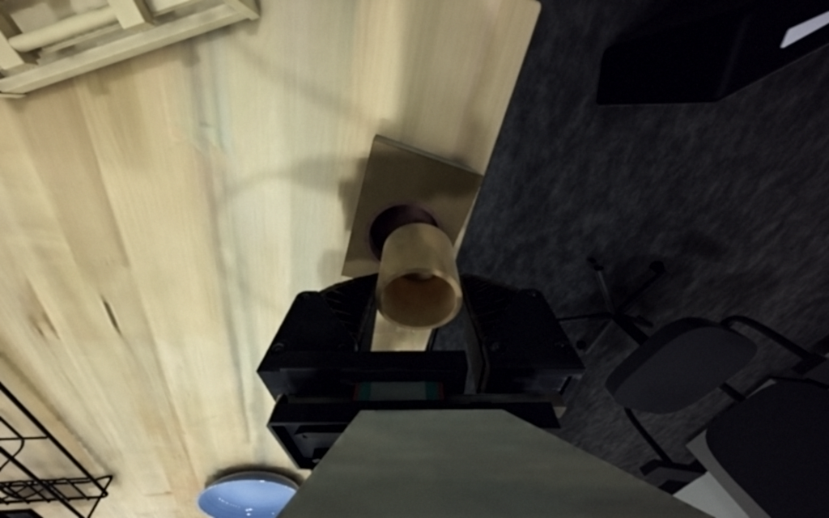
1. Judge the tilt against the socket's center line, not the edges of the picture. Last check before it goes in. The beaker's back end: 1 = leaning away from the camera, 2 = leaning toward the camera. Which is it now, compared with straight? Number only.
1

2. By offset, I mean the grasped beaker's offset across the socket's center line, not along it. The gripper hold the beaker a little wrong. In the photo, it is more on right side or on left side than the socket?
Right side

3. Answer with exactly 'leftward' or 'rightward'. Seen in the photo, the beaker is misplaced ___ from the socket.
rightward

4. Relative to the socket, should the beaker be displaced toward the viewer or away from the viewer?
Toward the viewer

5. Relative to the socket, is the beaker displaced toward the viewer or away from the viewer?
Away from the viewer

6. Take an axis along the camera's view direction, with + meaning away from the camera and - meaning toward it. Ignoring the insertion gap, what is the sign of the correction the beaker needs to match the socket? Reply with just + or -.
-

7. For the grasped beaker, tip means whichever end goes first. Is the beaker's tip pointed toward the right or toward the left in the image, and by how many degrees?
Toward the right, 5.6°

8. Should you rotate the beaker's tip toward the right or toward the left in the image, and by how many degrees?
Toward the left, 5.6°

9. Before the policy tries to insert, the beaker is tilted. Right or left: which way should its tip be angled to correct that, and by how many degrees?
Left, 5.6 degrees
